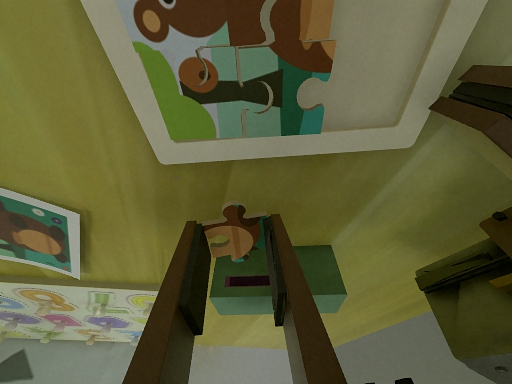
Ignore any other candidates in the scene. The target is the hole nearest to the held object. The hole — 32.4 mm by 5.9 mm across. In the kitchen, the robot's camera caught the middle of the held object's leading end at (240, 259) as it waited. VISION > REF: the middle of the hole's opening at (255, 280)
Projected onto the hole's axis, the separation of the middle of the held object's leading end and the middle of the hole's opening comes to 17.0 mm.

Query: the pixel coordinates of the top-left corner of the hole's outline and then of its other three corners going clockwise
(230, 277), (280, 275), (281, 284), (229, 286)
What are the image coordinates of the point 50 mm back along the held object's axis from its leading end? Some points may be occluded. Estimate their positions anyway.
(232, 202)
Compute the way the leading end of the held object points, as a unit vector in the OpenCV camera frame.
[0.01, 0.72, 0.69]
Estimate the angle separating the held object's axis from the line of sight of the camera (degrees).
27°
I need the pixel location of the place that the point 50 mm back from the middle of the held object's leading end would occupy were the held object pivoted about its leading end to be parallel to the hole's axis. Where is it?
(225, 199)
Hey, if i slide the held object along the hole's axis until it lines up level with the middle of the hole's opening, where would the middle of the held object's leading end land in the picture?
(244, 273)
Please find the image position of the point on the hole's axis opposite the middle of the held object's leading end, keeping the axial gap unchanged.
(252, 267)
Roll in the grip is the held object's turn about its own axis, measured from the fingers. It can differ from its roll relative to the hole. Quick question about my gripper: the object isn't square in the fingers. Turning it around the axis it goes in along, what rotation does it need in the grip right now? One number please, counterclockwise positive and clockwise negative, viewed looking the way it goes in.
-6°
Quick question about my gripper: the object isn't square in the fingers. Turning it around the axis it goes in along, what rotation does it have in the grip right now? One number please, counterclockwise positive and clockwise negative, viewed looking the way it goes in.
6°
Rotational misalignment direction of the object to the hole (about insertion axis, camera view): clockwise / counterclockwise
counterclockwise
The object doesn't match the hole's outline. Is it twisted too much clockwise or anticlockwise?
anticlockwise
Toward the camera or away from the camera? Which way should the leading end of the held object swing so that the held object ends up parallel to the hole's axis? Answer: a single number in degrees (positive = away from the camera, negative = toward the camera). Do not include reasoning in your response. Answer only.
-3
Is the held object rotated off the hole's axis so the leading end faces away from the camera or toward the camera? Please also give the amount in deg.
Away, 3°
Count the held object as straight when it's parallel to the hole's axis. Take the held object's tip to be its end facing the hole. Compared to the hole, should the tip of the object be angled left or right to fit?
Right.
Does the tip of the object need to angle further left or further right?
Further right
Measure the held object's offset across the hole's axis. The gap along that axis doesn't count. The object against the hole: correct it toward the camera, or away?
toward the camera
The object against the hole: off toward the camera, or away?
away
